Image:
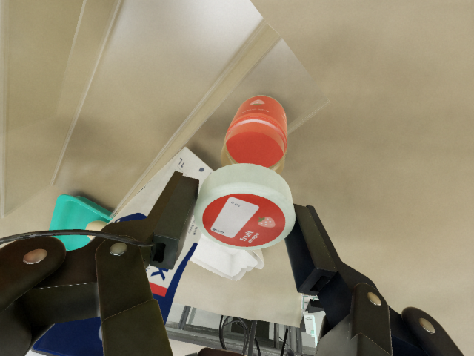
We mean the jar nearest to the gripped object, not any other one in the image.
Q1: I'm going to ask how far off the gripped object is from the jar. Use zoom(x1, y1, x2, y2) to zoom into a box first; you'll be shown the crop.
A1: zoom(180, 110, 330, 260)
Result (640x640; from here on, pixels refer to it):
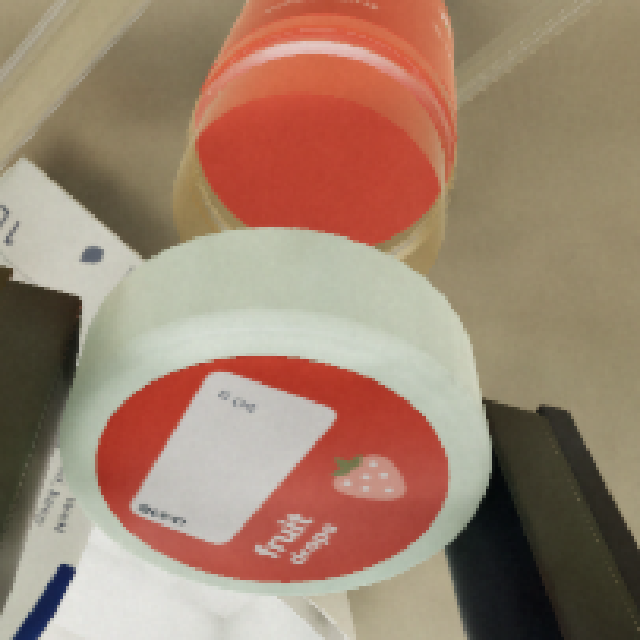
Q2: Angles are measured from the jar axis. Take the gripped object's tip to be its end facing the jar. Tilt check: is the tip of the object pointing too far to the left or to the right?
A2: left
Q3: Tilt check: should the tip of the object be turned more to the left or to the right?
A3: right
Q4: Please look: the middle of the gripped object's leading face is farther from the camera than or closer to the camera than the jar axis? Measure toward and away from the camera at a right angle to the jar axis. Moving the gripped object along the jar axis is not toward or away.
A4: farther
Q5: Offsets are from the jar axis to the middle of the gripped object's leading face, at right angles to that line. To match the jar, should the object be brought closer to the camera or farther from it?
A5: Closer
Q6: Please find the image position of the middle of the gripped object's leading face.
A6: (275, 384)
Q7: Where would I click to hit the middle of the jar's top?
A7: (305, 221)
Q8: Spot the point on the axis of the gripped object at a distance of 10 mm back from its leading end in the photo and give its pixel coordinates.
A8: (273, 437)
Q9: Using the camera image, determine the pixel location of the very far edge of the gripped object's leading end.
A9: (252, 501)
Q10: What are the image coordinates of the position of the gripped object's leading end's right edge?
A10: (465, 408)
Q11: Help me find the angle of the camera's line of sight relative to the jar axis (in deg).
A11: 34
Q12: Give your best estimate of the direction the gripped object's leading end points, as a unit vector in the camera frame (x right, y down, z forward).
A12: [0.06, -0.63, 0.78]
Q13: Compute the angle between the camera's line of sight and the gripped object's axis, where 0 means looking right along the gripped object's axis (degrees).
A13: 45
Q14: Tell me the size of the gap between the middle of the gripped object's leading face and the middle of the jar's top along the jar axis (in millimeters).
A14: 36
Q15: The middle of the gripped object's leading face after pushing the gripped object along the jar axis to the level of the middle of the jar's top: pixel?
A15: (303, 242)
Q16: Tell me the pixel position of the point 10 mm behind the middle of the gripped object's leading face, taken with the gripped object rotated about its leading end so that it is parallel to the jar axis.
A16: (265, 436)
